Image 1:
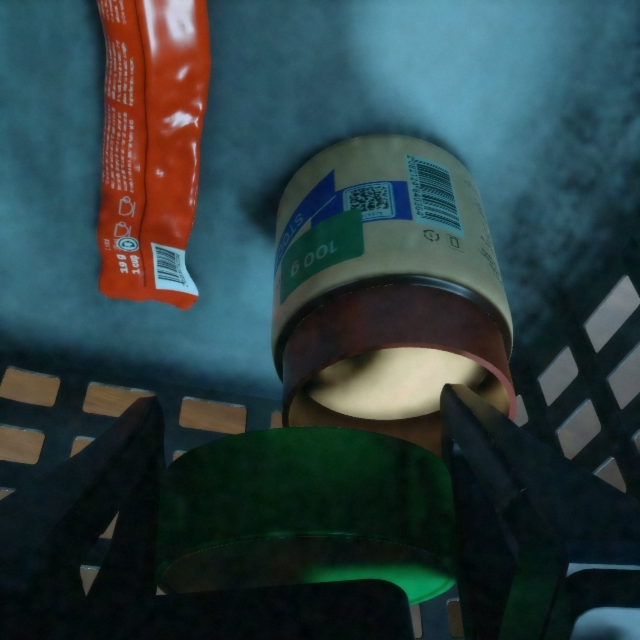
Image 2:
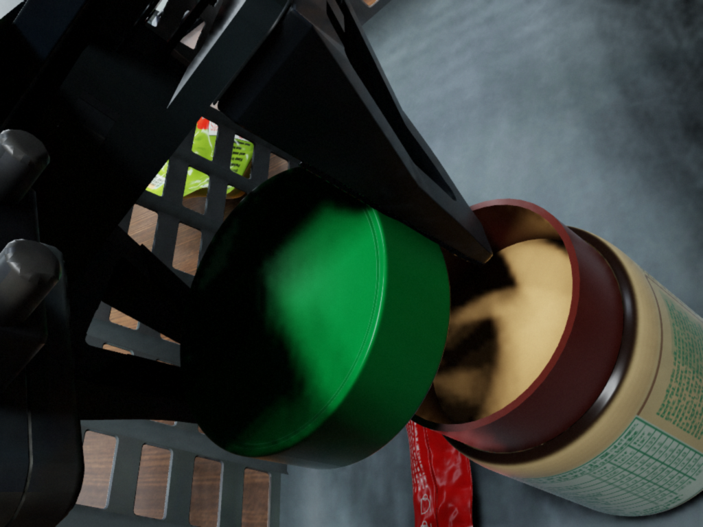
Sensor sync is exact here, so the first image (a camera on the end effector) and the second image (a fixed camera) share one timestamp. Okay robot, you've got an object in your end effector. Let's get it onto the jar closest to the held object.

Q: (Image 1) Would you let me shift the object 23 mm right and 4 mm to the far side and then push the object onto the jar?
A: Not yet. Swing the object's tail end 9° to the near side, pivoting on its leading end. Then make that move, and push it straight on.
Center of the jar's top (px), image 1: (398, 420)
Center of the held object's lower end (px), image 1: (306, 489)
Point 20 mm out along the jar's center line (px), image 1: (405, 489)
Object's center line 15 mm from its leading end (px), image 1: (307, 555)
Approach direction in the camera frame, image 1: [-0.01, -0.73, 0.69]
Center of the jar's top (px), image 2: (467, 309)
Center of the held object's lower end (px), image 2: (335, 325)
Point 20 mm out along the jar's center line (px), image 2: (411, 276)
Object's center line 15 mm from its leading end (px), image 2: (289, 309)
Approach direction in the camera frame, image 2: [0.71, 0.40, 0.58]
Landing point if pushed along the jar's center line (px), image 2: (396, 355)
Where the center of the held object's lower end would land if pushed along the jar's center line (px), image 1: (307, 413)
